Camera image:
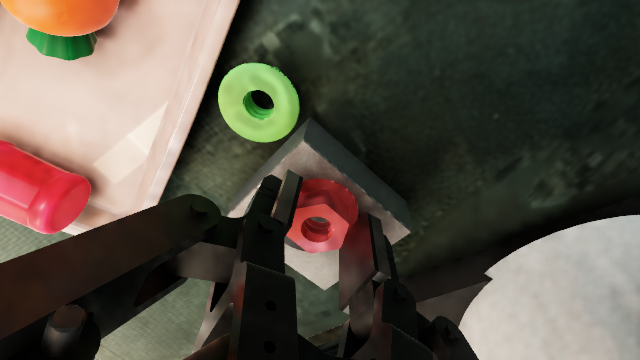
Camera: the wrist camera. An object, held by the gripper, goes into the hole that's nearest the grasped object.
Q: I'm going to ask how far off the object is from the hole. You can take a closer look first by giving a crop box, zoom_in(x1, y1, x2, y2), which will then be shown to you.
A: zoom_in(220, 110, 420, 310)
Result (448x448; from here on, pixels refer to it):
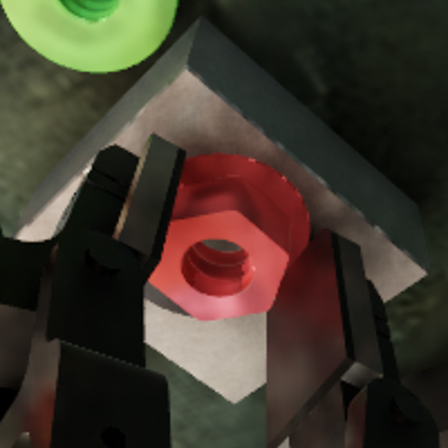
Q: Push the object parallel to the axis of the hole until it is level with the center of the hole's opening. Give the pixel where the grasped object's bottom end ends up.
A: (224, 222)
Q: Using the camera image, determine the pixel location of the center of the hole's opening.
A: (203, 246)
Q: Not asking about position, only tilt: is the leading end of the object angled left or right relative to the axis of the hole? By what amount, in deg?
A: 0 deg
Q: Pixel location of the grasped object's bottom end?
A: (223, 225)
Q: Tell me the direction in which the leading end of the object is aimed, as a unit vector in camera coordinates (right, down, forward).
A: [0.09, -0.51, 0.86]
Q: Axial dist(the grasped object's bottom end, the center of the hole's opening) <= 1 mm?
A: yes
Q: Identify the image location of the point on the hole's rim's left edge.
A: (107, 229)
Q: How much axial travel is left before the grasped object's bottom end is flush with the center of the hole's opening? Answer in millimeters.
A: 1.0 mm
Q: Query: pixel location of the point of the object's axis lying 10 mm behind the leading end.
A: (219, 257)
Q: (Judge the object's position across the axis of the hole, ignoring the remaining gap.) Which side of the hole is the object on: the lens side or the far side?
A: the lens side
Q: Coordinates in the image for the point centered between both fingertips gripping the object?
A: (227, 244)
